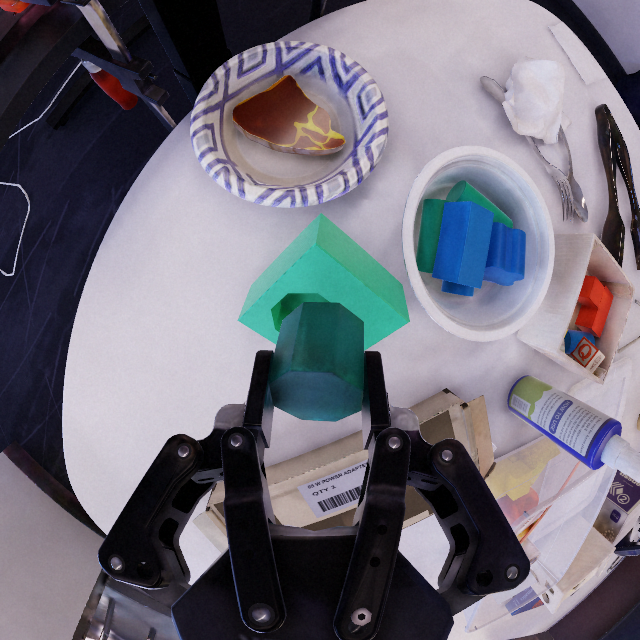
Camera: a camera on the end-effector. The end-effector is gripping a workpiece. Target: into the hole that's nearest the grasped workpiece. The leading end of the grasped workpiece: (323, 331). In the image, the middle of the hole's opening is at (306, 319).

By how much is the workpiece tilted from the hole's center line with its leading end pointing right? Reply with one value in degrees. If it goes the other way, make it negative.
1

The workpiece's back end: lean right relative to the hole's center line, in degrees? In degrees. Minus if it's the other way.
-1

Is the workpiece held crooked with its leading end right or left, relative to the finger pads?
Right

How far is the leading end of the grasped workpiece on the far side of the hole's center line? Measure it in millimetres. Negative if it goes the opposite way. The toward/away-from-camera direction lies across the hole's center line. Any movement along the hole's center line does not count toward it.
-20

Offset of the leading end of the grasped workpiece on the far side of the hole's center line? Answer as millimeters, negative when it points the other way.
-20

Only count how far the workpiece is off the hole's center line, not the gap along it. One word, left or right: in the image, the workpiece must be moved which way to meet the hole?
left

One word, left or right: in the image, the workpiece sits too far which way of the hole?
right

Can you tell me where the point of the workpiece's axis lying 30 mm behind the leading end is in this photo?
(317, 382)

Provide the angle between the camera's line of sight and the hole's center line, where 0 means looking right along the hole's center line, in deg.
44°

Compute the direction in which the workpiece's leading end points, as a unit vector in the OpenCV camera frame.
[0.10, -0.69, 0.72]

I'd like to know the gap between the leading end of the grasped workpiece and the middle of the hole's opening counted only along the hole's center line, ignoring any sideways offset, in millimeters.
27 mm

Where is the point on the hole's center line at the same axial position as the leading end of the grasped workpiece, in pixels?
(300, 354)

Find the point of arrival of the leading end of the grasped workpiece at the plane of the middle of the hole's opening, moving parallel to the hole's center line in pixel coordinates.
(326, 296)

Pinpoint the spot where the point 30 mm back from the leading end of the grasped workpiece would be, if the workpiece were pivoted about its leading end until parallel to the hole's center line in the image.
(319, 381)
